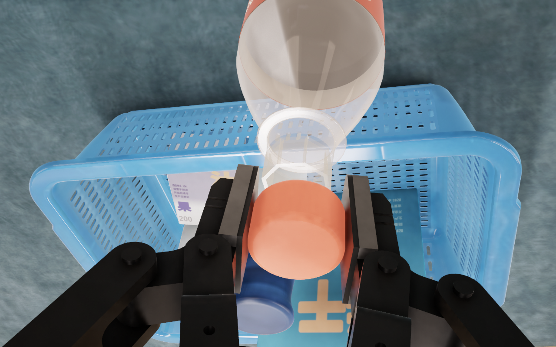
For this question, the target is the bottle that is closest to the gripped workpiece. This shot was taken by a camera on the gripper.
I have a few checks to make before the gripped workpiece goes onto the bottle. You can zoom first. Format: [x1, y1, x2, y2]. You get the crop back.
[210, 110, 410, 310]
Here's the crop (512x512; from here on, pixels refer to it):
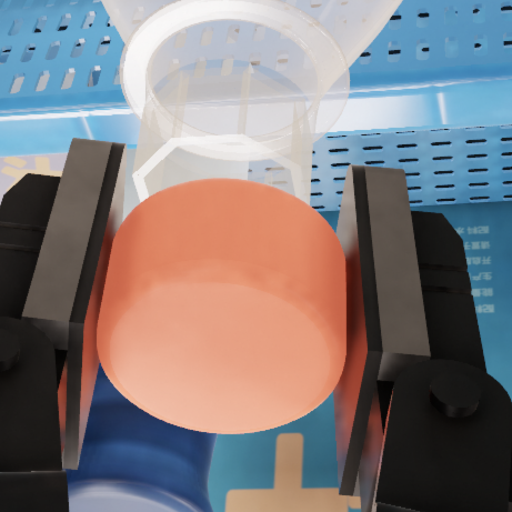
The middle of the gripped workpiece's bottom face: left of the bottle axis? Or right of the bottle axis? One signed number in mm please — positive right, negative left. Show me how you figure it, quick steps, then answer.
Leading end at [228, 259], bottle at [221, 195]
Gap along the axis ≈ 13.4 mm
Pushed straight on, it lands at [235, 180]
Its miss has a component of 12.7 px right
Scale that way ≈ 7.57 px/mm
Offset = 12.7 / 7.57 = 1.7 mm
Answer: +1.7
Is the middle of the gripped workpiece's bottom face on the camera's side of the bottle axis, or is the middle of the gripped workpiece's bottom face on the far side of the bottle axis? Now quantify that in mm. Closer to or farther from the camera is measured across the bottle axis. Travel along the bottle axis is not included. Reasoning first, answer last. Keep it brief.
Leading end at [228, 259], bottle at [221, 195]
Gap along the axis ≈ 13.4 mm
Pushed straight on, it lands at [235, 180]
Its miss has a component of 16.1 px towards the camera
Scale that way ≈ 5.0 px/mm
Offset = 16.1 / 5.0 = 3.2 mm
Answer: Camera's side, 3.2 mm
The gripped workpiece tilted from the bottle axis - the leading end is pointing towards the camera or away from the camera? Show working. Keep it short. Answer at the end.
Leading end at [228, 259]
10 mm back along its center line: [223, 318]
If it were straight, that would be at [222, 324]
The difference has a component of 5.9 px towards the camera
At about 4.93 px/mm, that's 5.9 / 4.93 = 1.2 mm
Its back end leans asin(1.2 / 10) = 7° that way, so its leading end points away from the camera
Answer: Away
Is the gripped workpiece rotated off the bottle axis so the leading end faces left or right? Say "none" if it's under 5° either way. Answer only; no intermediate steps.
none
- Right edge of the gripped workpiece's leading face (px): [344, 271]
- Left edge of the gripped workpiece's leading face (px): [112, 248]
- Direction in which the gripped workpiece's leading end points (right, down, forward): [0.09, -0.65, 0.76]
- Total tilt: 7°
